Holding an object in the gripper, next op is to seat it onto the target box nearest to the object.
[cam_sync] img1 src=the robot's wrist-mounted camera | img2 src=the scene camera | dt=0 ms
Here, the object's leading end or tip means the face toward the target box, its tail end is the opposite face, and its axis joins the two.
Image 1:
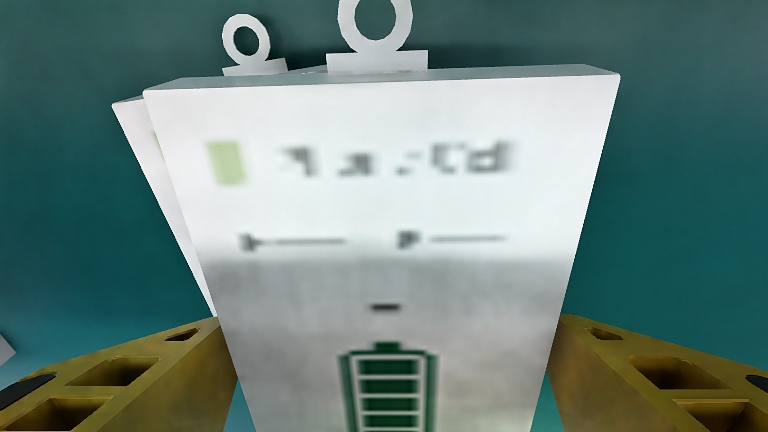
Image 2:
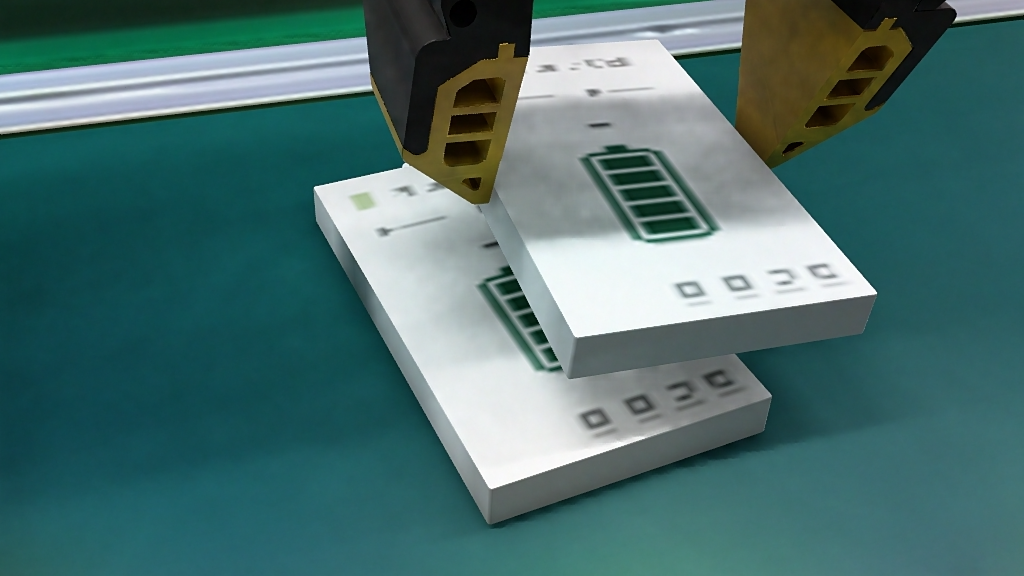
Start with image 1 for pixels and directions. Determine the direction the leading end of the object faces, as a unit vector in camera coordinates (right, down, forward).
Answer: [0.02, -0.48, 0.88]

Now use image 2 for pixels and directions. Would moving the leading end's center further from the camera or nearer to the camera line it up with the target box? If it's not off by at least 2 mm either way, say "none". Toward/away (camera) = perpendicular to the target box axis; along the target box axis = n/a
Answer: nearer

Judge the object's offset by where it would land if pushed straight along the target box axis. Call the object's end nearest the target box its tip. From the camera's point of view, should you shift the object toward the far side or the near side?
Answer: The near side

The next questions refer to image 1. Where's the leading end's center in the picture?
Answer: (388, 324)

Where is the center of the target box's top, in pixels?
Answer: (308, 287)

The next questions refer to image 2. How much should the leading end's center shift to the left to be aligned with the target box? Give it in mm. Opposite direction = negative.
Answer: 24.8

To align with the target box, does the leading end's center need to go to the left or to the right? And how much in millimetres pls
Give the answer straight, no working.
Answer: 24.8 mm left

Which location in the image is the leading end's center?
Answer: (616, 199)

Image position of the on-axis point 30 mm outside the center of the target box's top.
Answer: (525, 191)

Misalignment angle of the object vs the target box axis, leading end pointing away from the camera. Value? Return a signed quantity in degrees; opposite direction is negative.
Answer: -1

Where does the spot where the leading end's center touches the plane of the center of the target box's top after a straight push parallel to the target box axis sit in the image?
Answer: (610, 256)

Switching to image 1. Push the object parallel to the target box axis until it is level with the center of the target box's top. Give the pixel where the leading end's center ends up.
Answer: (393, 280)

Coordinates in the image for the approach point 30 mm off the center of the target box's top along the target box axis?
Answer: (278, 359)

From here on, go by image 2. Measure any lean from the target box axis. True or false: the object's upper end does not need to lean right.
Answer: true

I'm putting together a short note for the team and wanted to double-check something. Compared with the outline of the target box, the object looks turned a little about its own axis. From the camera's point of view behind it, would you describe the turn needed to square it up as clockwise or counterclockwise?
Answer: Counterclockwise

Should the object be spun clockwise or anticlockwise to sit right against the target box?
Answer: anticlockwise

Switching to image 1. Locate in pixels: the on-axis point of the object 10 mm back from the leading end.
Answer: (388, 353)

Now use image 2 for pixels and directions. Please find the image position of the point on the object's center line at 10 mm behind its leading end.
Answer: (622, 169)

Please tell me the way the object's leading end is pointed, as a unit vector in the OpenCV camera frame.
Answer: [-0.10, 0.78, 0.62]

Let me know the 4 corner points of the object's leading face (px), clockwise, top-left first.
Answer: (419, 91), (651, 74), (864, 334), (567, 381)

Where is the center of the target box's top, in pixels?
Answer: (520, 280)

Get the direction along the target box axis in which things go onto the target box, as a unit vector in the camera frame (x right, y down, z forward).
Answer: [-0.04, 0.78, 0.63]

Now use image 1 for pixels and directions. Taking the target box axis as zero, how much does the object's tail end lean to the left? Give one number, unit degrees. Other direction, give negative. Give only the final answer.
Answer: -3
